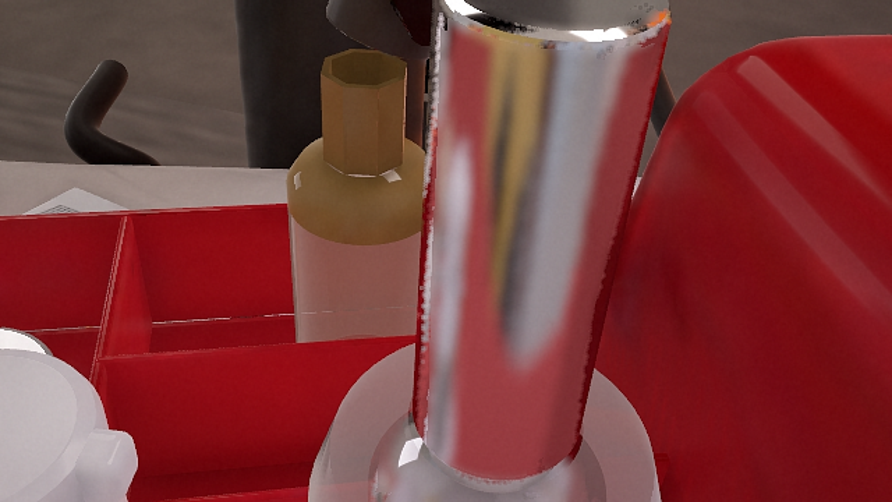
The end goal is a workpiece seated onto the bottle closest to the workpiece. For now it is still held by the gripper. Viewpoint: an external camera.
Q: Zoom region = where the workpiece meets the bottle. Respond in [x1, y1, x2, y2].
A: [290, 0, 490, 200]
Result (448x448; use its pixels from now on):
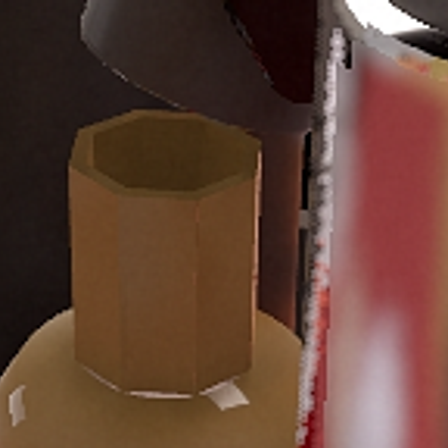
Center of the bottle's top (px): [165, 152]
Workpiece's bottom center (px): [198, 81]
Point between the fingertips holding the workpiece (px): [277, 52]
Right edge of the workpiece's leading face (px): [316, 127]
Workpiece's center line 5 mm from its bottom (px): [218, 27]
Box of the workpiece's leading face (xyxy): [76, 24, 315, 141]
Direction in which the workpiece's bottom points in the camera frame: [-0.38, 0.82, 0.43]
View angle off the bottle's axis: 63 deg
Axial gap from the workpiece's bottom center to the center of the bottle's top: 6.7 mm
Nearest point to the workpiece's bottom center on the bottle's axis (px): [165, 82]
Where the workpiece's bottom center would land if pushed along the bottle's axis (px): [197, 152]
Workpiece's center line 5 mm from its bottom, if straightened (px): [198, 26]
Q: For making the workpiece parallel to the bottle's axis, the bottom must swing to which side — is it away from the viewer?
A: Yes
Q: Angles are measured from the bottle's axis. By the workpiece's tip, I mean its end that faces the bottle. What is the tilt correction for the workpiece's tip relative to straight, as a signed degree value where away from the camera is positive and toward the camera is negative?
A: +9°
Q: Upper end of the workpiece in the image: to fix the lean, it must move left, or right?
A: left
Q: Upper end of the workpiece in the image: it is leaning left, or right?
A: right
